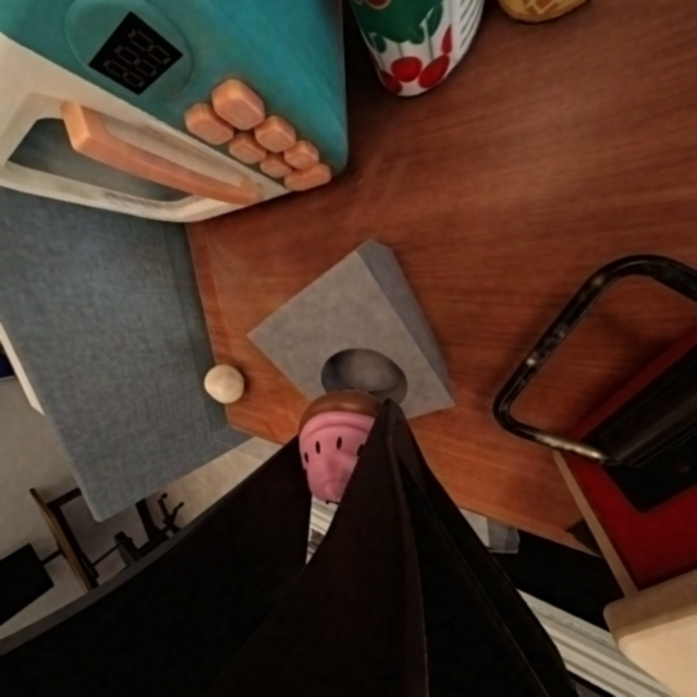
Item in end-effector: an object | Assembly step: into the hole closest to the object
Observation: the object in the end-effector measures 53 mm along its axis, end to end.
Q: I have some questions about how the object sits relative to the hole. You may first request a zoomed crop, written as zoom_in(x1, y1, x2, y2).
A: zoom_in(210, 290, 490, 570)
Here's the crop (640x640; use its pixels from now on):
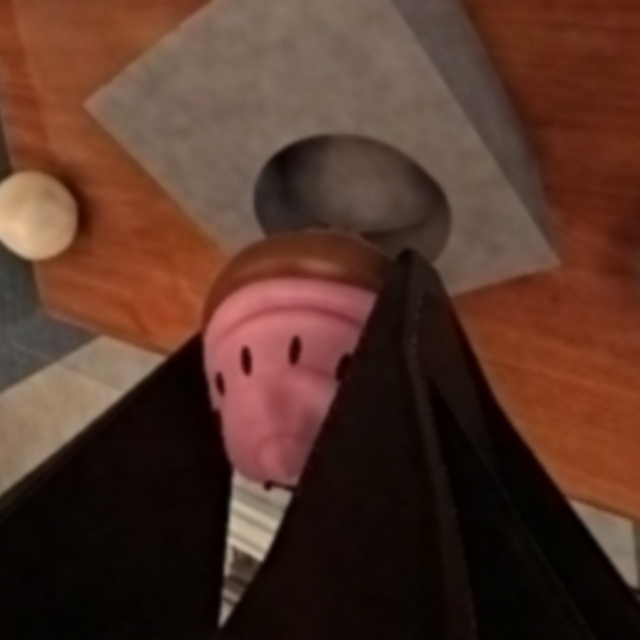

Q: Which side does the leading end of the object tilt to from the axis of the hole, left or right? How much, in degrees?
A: 0 deg

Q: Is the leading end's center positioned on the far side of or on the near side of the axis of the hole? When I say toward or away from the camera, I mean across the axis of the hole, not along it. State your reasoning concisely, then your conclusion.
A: Leading end at (336, 269), hole at (348, 218)
Gap along the axis ≈ 13.5 mm
Pushed straight in, it lands at (344, 233)
Its miss has a component of 15.4 px to the far side
Scale that way ≈ 2.66 px/mm
Offset = 15.4 / 2.66 = 5.8 mm
Final answer: Far side

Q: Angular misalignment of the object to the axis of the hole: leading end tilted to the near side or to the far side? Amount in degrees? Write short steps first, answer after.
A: If it were straight, the object would be seen about 49° from end-on
It's seen about 39° from end-on
Its tail end leans 49 - 39 = 10° to the near side, so its leading end points to the far side
Final answer: Far side, 10 deg
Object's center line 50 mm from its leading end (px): (291, 459)
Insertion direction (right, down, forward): [0.21, -0.54, 0.82]
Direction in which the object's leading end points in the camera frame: [0.18, -0.39, 0.90]
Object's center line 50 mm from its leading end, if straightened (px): (284, 484)
